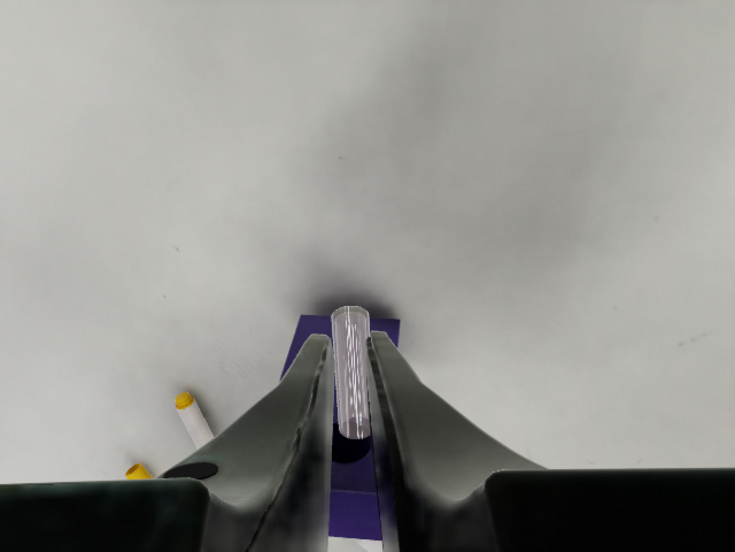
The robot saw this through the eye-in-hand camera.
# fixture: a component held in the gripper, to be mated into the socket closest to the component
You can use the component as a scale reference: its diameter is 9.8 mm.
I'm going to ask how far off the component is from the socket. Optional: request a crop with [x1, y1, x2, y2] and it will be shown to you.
[300, 300, 480, 480]
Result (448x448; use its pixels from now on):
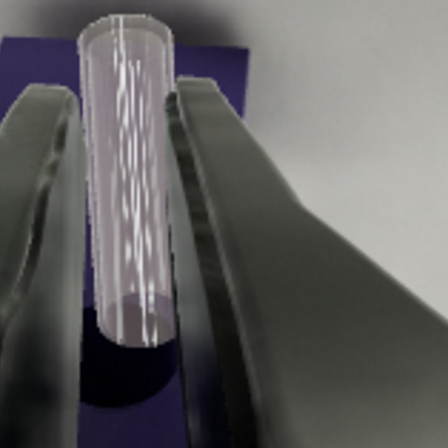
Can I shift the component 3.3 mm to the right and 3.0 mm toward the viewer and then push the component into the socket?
Not yet. That move goes the wrong way. Tilt the component's rear end 8 degrees toward the viewer, pivoting on its leading end. Shift the component 3.3 mm to the left and 3.0 mm toward the viewer. Then push it straight in.
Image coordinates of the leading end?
[142, 316]
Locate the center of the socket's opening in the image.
[113, 352]
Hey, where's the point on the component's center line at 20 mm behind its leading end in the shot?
[132, 162]
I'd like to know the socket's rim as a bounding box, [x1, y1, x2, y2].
[46, 301, 180, 407]
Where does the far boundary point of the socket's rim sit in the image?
[111, 301]
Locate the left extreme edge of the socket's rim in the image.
[46, 357]
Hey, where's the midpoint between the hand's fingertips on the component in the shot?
[125, 67]
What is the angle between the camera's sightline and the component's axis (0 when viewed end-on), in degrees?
50
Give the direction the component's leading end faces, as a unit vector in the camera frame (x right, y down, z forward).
[0.04, 0.90, 0.43]
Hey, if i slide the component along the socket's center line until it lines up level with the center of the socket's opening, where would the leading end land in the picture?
[142, 328]
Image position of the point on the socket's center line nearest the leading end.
[112, 340]
